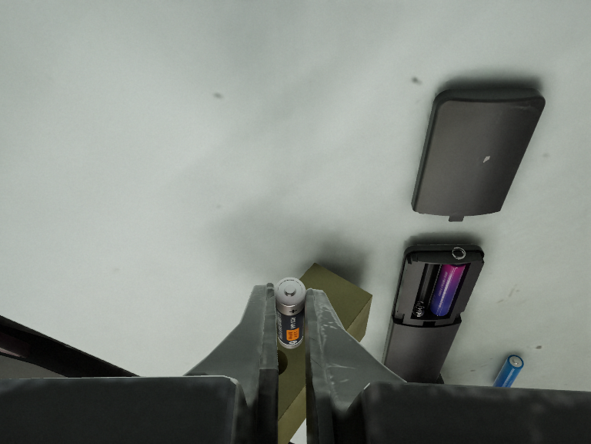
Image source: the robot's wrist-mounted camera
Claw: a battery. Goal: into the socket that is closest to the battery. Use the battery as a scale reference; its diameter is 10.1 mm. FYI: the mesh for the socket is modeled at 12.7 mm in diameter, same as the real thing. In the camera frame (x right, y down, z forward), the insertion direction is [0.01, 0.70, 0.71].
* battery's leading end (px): (290, 336)
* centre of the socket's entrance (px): (273, 362)
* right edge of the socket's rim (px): (287, 361)
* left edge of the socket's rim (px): (258, 363)
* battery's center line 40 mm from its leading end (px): (290, 294)

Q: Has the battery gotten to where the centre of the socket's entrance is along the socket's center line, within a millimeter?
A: no
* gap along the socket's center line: 20.9 mm
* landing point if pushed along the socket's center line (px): (291, 361)

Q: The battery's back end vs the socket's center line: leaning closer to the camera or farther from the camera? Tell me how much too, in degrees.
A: closer, 11°

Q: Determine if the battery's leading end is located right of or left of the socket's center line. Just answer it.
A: right

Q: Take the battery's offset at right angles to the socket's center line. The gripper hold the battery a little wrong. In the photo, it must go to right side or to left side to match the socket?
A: Left side
